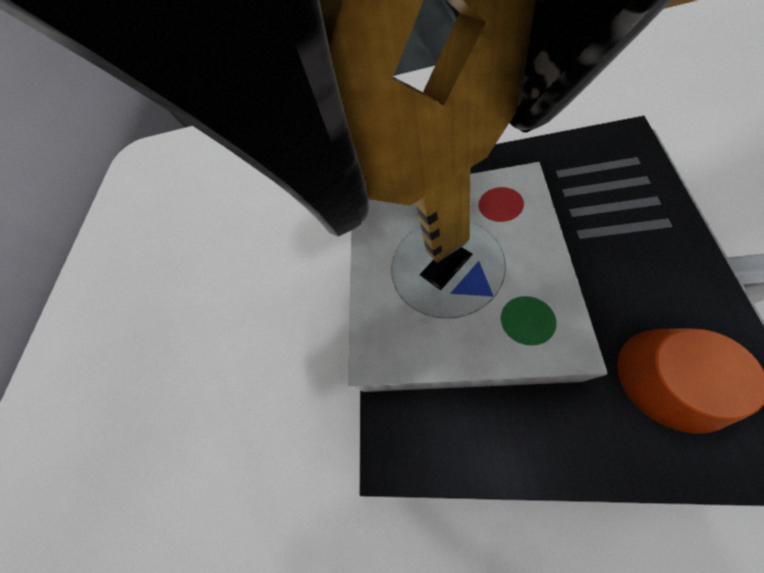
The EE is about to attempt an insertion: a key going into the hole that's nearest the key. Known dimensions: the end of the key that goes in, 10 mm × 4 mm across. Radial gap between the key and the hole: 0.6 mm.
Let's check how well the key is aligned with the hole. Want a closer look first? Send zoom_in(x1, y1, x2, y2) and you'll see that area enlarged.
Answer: zoom_in(330, 130, 530, 330)
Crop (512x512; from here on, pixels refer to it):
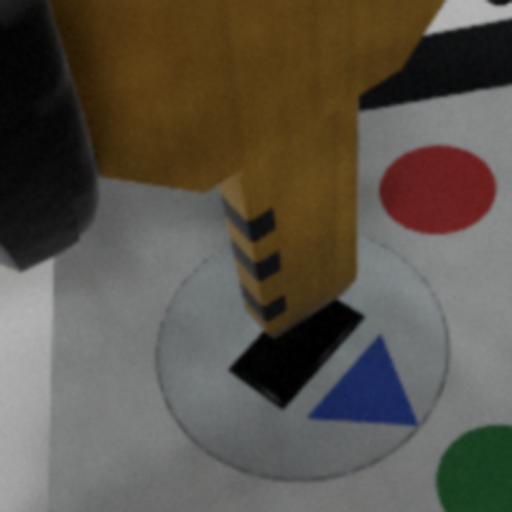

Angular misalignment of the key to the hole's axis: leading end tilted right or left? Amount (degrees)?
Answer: right, 2°

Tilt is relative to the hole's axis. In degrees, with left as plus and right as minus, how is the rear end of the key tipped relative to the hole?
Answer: +2°

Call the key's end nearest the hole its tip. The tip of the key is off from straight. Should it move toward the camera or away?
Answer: away

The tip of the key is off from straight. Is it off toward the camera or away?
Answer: toward

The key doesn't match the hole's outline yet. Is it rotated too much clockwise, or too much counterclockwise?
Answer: It's rotated too much clockwise.

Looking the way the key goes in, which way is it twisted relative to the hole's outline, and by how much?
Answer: Clockwise, 15°

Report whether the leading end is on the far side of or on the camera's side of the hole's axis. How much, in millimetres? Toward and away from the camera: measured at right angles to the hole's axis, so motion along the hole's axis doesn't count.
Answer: camera's side, 0.3 mm

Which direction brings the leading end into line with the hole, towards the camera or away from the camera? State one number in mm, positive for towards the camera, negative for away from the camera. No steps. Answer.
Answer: -0.3
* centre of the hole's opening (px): (296, 343)
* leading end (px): (302, 310)
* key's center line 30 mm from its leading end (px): (275, 39)
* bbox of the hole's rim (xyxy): [236, 288, 356, 401]
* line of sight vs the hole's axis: 27°
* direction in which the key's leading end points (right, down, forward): [0.25, 0.46, 0.85]
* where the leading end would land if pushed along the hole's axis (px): (304, 345)
